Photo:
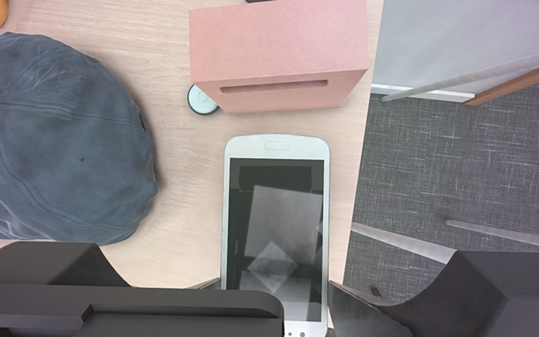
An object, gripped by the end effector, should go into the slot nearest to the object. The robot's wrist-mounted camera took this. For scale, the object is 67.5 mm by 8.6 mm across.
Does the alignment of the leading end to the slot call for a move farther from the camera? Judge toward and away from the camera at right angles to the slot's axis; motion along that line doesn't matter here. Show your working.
Leading end at x=277, y=133, slot at x=273, y=86
Gap along the axis ≈ 31.1 mm
Pushed straight in, it lands at x=275, y=84
Its miss has a component of 2.1 px closer to the camera
Scale that way ≈ 0.57 px/mm
Offset = 2.1 / 0.57 = 3.7 mm
Answer: Yes
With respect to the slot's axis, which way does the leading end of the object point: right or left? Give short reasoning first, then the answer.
Leading end at x=277, y=133
50 mm back along its center line: x=275, y=211
If it were straight, that would be at x=279, y=211
The difference has a component of 4.4 px left
At about 1.58 px/mm, that's 4.4 / 1.58 = 2.8 mm
Its back end leans asin(2.8 / 50) = 3° that way, so its leading end points right
Answer: Right
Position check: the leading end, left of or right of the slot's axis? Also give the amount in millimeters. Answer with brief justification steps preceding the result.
Leading end at x=277, y=133, slot at x=273, y=86
Gap along the axis ≈ 31.1 mm
Pushed straight in, it lands at x=275, y=84
Its miss has a component of 2.9 px right
Scale that way ≈ 1.54 px/mm
Offset = 2.9 / 1.54 = 1.9 mm
Answer: Right, 1.9 mm
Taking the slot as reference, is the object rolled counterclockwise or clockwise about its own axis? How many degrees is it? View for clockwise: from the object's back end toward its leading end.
Clockwise, 4°
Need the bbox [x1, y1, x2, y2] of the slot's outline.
[219, 79, 328, 93]
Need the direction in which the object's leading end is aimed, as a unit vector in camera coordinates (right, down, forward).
[0.02, -1.00, 0.03]
